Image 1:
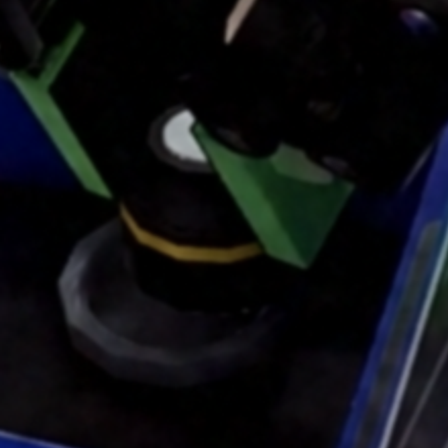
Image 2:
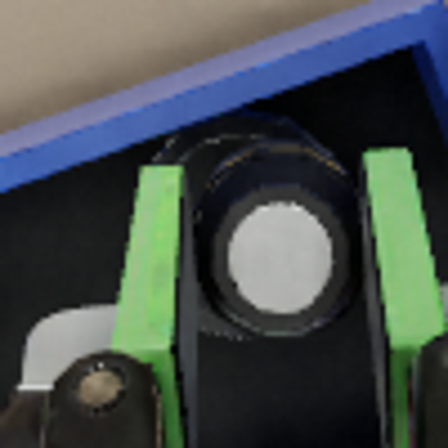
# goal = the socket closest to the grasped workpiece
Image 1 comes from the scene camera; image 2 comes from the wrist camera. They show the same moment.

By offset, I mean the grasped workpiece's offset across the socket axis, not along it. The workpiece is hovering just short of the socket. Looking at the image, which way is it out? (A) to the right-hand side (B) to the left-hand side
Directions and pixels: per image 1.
A

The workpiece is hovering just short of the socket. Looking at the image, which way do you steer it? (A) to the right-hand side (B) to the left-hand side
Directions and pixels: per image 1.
B

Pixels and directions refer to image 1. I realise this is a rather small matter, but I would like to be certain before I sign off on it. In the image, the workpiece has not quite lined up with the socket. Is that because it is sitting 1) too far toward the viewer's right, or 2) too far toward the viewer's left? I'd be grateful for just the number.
1

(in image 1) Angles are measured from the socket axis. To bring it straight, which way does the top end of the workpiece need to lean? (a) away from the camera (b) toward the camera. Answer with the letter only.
b

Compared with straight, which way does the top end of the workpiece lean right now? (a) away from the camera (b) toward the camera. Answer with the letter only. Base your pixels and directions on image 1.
a

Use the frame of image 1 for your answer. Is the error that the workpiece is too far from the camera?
No

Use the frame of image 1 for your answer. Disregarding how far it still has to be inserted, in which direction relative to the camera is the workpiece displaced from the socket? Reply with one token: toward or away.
toward

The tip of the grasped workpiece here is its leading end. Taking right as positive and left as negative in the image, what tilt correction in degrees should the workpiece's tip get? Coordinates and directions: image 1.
3.9°

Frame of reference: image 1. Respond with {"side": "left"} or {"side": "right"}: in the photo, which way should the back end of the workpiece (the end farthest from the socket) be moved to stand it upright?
{"side": "left"}
